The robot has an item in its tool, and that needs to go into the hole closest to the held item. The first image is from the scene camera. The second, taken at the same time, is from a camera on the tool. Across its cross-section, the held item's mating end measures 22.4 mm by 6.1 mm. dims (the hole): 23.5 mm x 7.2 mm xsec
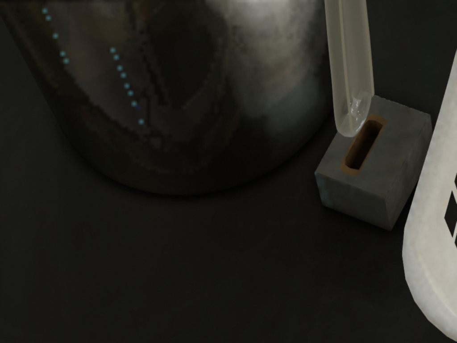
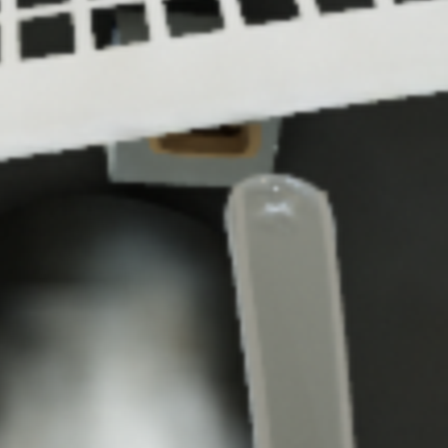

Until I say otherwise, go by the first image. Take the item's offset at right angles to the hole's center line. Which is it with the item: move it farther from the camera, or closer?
Move it farther from the camera, 13 mm.

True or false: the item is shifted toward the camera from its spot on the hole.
True

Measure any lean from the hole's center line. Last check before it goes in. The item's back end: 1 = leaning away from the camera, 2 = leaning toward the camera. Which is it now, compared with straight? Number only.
1

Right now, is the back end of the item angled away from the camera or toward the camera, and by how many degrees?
Away from the camera, 4 degrees

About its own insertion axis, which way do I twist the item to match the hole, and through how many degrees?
Clockwise, through 2 degrees.

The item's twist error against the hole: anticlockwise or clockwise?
The twist error is anticlockwise.

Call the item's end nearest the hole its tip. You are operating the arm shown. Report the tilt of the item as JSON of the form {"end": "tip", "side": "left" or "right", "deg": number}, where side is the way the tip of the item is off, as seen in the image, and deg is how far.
{"end": "tip", "side": "left", "deg": 4}
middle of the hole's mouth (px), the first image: [362, 144]
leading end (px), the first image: [356, 126]
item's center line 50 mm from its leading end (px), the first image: [349, 43]
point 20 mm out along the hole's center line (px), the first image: [357, 117]
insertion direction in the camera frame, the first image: [0.17, 0.49, 0.85]
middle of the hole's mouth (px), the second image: [204, 139]
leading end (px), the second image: [274, 182]
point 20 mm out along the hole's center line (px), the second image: [213, 177]
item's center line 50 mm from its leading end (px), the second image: [288, 294]
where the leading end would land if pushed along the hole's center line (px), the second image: [253, 113]
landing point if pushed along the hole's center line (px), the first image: [365, 173]
